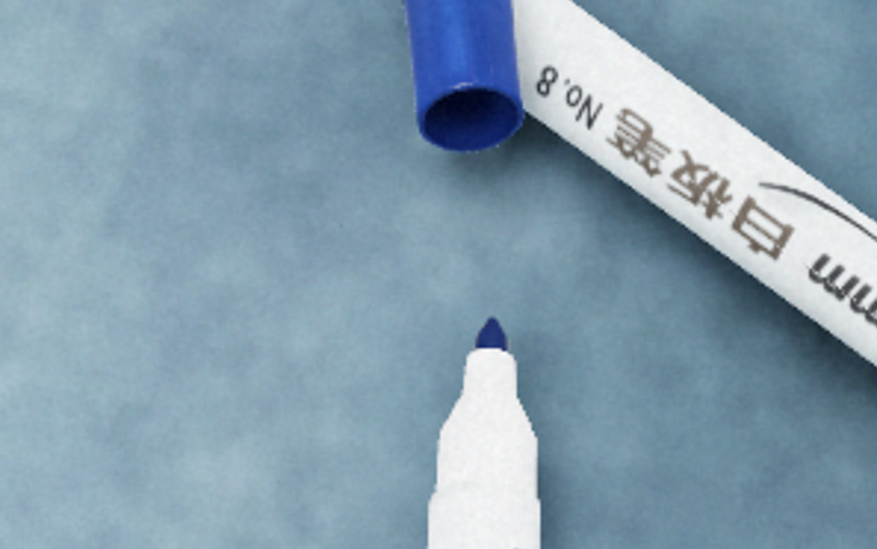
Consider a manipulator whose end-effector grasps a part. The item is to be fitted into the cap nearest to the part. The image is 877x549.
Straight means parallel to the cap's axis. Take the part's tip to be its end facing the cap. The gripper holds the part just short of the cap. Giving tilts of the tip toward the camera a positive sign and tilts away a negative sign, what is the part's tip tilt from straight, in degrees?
-8°
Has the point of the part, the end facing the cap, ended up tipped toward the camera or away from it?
Away from it
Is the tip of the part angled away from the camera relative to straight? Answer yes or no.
yes
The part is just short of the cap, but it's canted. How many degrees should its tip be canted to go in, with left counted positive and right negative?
+8°
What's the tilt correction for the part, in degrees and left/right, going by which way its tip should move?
8° left
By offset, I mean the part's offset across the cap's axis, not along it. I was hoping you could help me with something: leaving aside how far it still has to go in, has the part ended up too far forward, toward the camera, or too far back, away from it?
forward
